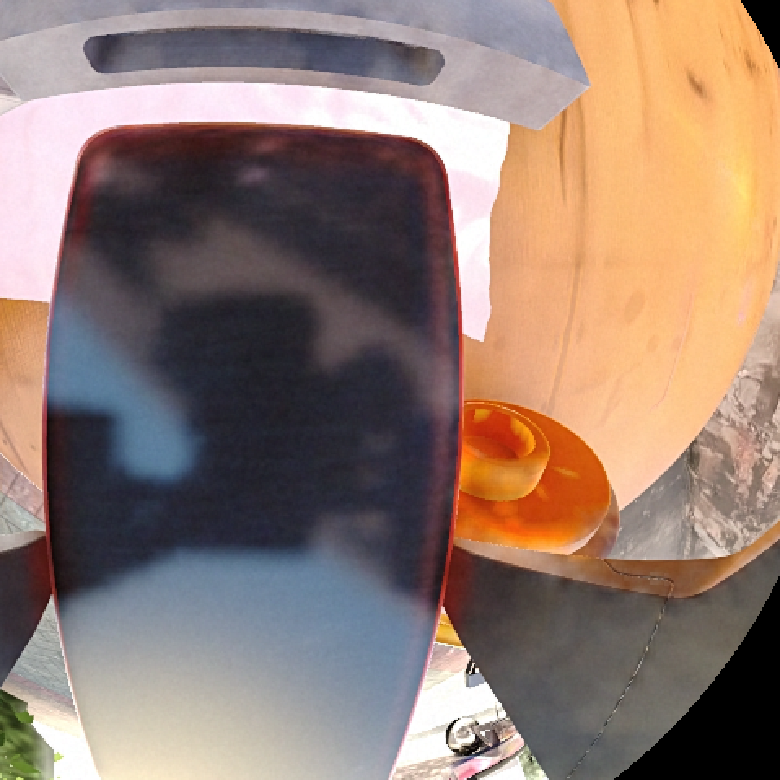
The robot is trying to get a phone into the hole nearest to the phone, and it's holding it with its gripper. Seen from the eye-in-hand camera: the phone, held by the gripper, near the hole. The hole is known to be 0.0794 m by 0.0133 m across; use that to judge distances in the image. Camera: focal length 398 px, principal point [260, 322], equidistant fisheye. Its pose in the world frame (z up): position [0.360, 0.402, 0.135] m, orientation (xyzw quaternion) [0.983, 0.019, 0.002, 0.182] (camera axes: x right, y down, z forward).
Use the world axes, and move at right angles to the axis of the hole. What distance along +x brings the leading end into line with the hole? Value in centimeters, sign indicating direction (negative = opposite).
-0.07
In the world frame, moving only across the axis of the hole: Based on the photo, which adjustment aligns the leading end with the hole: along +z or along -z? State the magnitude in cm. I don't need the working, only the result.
+z, 0.82 cm
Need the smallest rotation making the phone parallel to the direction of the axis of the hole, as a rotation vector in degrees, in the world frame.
[3, 0, 0]
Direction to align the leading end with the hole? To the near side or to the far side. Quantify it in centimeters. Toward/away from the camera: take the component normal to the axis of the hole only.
near side, 0.91 cm
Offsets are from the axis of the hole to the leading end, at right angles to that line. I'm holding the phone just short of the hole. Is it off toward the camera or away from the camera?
It's off away from the camera.
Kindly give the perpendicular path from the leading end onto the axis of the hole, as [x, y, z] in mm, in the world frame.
[-0.7, 4.1, 8.2]
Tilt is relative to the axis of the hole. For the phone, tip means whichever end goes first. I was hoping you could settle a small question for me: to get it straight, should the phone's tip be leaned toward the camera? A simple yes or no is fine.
Yes
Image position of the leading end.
[263, 131]
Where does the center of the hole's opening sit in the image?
[263, 48]
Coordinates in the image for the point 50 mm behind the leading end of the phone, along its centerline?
[254, 373]
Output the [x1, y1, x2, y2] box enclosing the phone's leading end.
[101, 116, 425, 156]
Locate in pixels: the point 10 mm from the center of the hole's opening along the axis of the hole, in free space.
[262, 81]
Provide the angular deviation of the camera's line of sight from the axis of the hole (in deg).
45°
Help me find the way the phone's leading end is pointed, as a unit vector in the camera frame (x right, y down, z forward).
[0.03, -0.99, 0.16]
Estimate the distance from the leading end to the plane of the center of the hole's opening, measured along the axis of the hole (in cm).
1.66 cm
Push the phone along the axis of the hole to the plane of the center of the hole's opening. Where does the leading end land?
[266, 74]
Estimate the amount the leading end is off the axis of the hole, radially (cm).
0.92 cm
